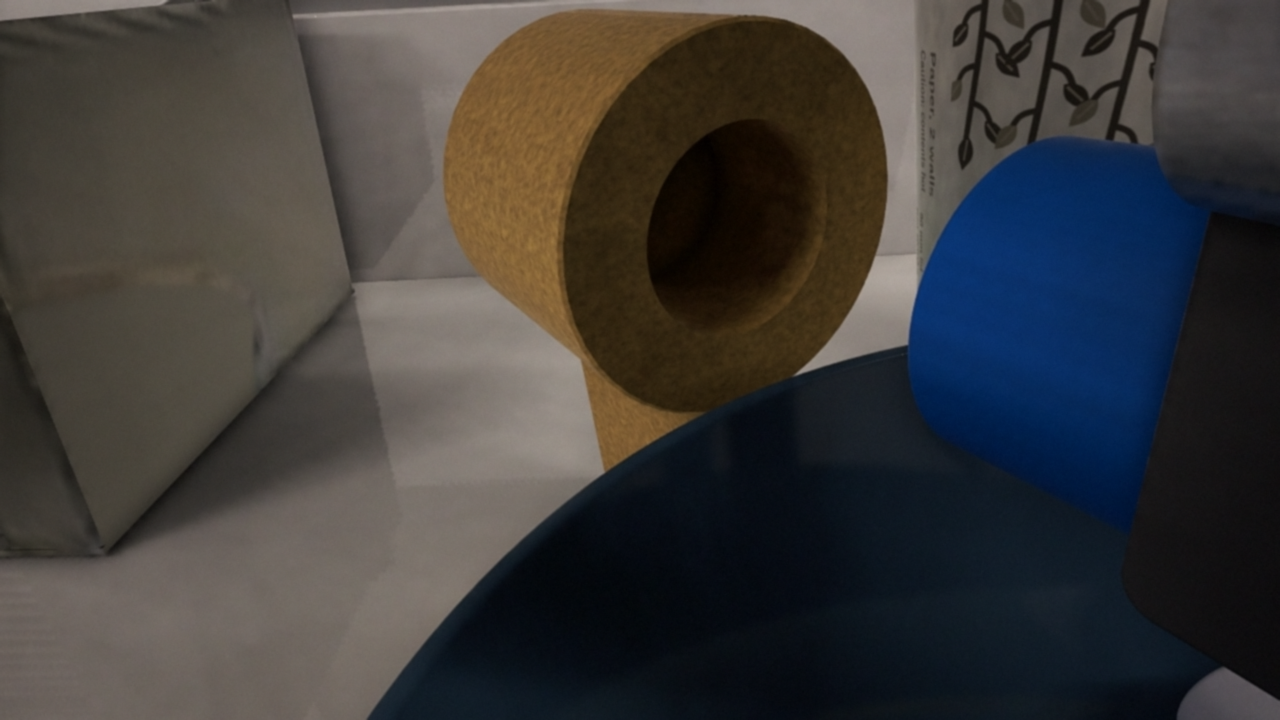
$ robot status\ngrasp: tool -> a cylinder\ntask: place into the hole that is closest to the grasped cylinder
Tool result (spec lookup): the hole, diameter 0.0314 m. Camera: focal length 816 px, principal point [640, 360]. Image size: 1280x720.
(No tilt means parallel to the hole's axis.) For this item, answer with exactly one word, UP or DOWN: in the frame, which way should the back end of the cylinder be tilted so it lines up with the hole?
DOWN
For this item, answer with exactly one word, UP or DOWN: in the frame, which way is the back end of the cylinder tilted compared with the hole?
UP
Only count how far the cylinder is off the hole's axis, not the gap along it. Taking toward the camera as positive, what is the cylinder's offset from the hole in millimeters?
4.8 mm
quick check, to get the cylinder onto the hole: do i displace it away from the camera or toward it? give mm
away from the camera, 4.8 mm
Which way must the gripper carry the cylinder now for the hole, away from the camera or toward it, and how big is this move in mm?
Away from the camera, 4.8 mm.
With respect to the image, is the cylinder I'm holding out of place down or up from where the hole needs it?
up
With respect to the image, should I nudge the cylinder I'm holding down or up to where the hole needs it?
down
